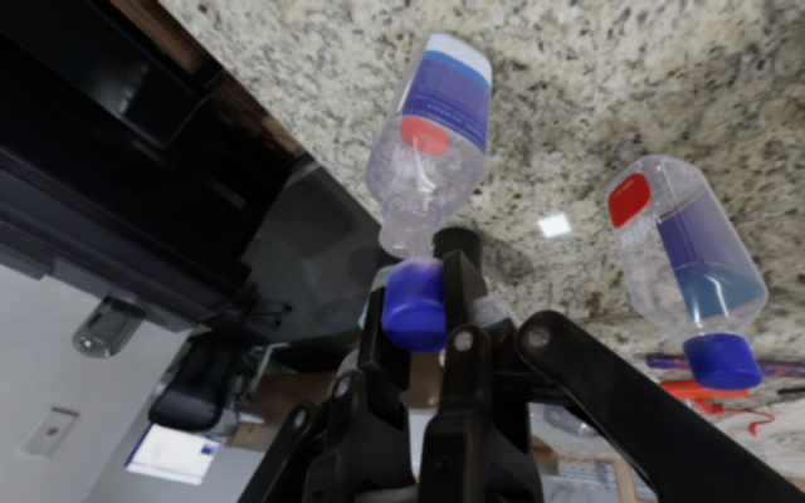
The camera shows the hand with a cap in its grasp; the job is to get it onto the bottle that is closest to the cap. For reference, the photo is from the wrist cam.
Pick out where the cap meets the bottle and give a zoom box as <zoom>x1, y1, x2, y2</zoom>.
<zoom>320, 130, 530, 340</zoom>
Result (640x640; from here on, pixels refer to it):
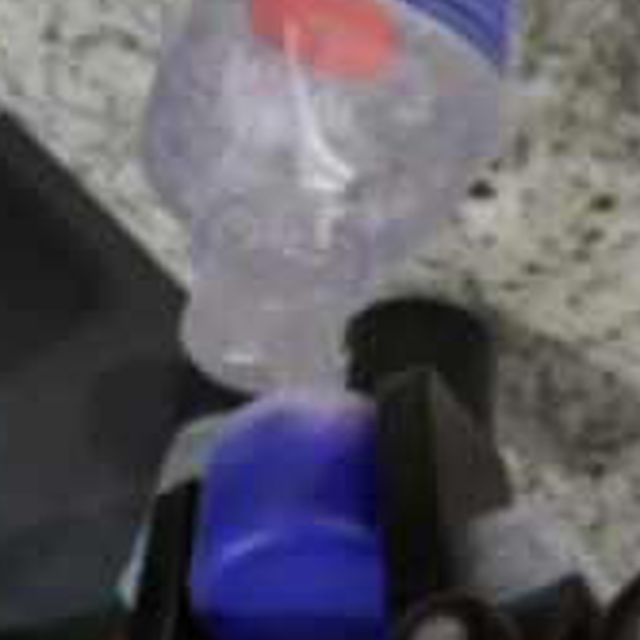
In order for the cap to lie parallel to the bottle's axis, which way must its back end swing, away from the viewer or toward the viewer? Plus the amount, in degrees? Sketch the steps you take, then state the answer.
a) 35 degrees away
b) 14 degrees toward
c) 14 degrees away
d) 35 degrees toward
If it were straight, the cap would be seen about 58° from end-on
It's seen about 44° from end-on
Its back end leans 58 - 44 = 14° toward the viewer, so its leading end points away from the viewer
So: c
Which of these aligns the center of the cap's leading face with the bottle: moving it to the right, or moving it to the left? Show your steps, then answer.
Leading end at x=317, y=474, bottle at x=259, y=346
Gap along the axis ≈ 24.9 mm
Pushed straight on, it lands at x=343, y=336
Its miss has a component of 79.9 px to the right
Scale that way ≈ 6.57 px/mm
Offset = 79.9 / 6.57 = 12.2 mm
So: Left
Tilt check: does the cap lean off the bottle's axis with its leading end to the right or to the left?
Left
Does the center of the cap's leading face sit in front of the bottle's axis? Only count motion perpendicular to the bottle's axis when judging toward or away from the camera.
Yes
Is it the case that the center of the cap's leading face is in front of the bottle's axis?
Yes
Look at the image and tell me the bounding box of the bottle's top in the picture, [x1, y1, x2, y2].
[180, 289, 339, 396]
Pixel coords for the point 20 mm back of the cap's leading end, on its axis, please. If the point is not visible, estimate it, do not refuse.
x=314, y=591
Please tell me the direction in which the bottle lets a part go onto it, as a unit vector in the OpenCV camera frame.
[0.19, -0.77, 0.61]
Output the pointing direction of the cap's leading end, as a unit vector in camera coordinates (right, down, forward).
[0.07, -0.61, 0.79]
